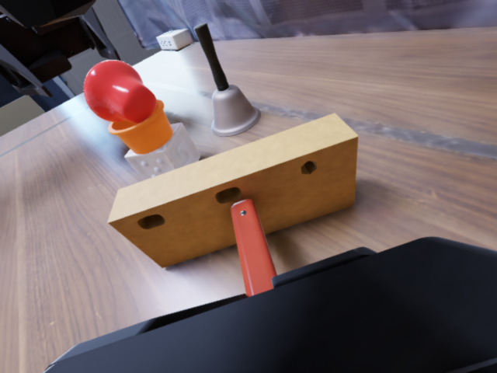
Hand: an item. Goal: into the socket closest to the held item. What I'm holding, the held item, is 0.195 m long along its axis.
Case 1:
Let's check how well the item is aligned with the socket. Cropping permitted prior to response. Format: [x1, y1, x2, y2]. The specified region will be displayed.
[150, 130, 300, 280]
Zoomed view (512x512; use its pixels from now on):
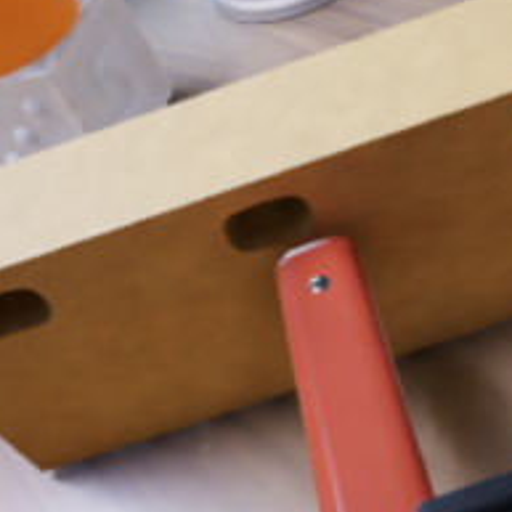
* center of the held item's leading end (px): (315, 254)
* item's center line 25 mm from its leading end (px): (338, 347)
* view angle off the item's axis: 43°
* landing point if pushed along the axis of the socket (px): (313, 245)
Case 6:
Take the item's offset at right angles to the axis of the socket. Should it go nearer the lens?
Yes
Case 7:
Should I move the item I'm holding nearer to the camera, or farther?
I should move it nearer.
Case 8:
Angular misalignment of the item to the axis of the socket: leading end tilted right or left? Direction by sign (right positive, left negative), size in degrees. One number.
-1
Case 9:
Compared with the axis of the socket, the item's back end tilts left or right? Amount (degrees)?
1° right
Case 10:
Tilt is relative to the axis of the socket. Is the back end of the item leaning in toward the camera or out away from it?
toward
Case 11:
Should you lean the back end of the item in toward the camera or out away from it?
away
